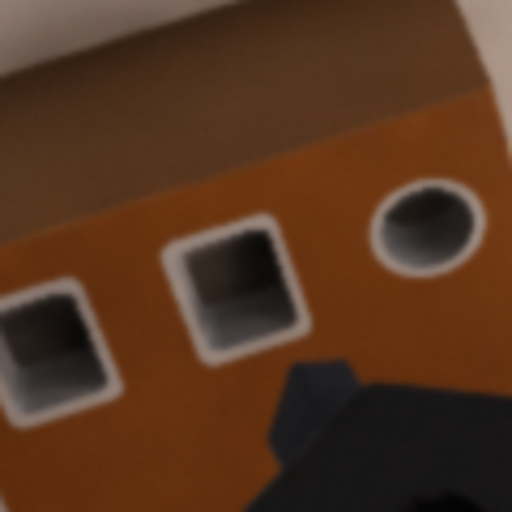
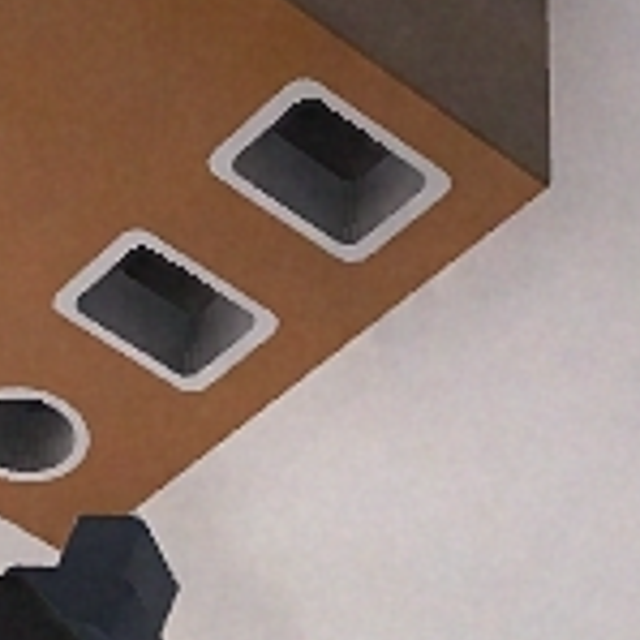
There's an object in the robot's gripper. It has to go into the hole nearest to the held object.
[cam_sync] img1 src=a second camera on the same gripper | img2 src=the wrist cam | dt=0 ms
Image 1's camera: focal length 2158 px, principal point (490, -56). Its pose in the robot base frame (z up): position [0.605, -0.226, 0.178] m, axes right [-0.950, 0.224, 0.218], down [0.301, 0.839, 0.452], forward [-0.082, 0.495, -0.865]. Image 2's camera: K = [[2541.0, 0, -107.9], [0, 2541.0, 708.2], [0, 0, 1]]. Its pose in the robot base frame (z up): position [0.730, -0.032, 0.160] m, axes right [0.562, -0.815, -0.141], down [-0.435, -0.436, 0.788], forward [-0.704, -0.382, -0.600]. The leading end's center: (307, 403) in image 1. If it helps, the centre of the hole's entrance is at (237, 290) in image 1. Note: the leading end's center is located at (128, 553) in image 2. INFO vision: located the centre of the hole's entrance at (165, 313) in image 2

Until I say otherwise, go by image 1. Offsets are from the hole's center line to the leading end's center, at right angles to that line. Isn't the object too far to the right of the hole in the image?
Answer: Yes

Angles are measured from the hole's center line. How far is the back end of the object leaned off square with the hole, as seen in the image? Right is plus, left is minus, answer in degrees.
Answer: 13°

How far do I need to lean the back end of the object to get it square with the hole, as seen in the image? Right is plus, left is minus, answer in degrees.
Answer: -13°

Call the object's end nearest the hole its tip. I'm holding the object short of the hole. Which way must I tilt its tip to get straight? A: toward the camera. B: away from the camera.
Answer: B

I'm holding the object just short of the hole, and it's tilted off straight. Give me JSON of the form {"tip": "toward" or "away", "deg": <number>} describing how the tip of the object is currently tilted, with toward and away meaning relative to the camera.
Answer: {"tip": "toward", "deg": 6}

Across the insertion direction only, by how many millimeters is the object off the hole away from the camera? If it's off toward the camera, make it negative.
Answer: -2 mm

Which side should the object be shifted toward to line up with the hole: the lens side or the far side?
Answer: the far side

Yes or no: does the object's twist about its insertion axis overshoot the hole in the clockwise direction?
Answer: Yes

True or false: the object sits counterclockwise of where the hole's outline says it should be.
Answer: False.
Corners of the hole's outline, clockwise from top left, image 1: (172, 255), (265, 225), (301, 324), (210, 354)
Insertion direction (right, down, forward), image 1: [-0.22, -0.45, 0.86]
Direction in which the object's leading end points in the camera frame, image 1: [-0.45, -0.48, 0.76]
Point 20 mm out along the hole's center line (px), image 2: (143, 510)
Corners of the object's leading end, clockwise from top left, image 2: (73, 514), (141, 515), (182, 592), (115, 590)
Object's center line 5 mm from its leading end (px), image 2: (105, 608)
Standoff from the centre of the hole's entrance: 20 mm
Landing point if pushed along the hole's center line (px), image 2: (150, 355)
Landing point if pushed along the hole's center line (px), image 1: (275, 260)

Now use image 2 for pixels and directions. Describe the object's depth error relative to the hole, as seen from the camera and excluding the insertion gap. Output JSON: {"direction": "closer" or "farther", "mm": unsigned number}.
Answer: {"direction": "farther", "mm": 4}

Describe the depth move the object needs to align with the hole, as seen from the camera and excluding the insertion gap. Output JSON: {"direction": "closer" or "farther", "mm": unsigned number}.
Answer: {"direction": "closer", "mm": 4}

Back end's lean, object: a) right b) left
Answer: b

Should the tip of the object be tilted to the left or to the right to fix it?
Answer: The tip should be tilted to the left.
